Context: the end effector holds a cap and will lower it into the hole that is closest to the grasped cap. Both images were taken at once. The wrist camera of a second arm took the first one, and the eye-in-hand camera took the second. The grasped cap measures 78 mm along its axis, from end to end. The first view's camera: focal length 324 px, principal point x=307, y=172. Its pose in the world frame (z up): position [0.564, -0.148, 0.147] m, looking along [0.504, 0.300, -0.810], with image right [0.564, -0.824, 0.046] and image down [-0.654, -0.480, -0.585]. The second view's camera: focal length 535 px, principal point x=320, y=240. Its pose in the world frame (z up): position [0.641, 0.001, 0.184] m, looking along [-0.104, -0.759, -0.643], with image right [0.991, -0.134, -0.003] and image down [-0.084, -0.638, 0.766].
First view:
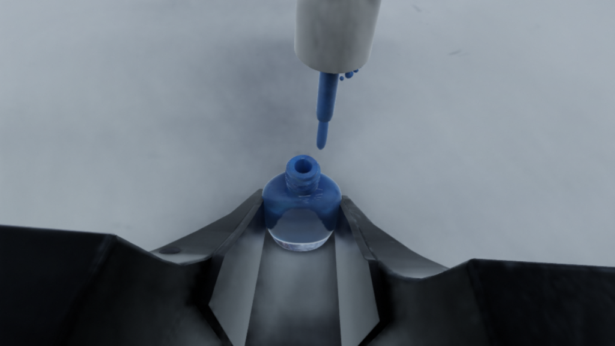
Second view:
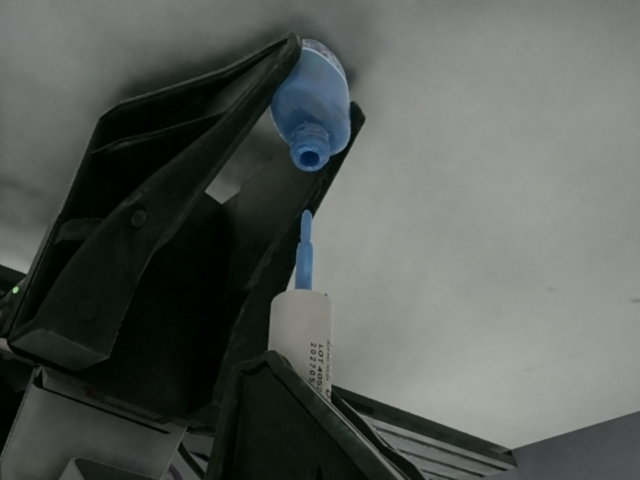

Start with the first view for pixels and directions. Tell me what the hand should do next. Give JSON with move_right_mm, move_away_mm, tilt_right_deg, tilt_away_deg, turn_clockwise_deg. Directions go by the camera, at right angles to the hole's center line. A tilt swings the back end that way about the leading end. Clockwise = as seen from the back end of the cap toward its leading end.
{"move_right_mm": -5.2, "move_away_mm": 4.8, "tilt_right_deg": 0, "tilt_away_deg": 1, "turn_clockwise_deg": 0}
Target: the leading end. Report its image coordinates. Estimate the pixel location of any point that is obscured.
x=320, y=148
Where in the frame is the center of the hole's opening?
x=303, y=165
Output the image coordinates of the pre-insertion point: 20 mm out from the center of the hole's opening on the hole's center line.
x=305, y=126
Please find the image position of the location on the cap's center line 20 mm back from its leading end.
x=326, y=98
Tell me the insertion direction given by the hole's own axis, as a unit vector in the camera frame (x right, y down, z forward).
[-0.05, 0.58, 0.81]
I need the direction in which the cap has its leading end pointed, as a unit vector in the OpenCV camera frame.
[-0.04, 0.57, 0.82]
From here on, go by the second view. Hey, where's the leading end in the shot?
x=307, y=211
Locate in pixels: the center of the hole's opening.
x=309, y=159
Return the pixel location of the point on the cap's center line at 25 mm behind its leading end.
x=303, y=277
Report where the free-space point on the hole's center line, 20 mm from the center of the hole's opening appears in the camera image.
x=308, y=204
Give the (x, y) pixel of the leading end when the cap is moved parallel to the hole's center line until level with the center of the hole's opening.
x=308, y=175
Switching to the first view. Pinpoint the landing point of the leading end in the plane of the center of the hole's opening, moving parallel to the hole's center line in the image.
x=316, y=178
